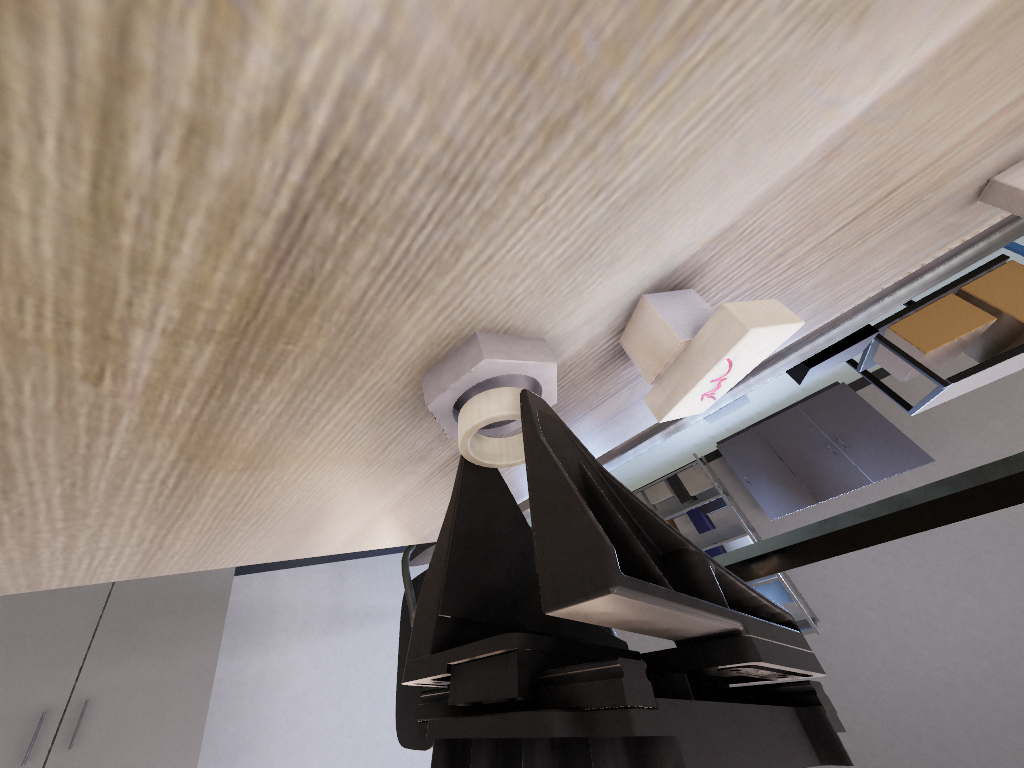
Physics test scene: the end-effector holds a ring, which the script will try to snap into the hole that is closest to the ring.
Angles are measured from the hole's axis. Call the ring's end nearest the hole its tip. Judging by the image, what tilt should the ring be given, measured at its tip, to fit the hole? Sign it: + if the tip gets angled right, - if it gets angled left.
-9°
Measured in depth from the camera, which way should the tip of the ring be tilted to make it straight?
Toward the camera
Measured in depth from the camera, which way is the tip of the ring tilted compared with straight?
Away from the camera
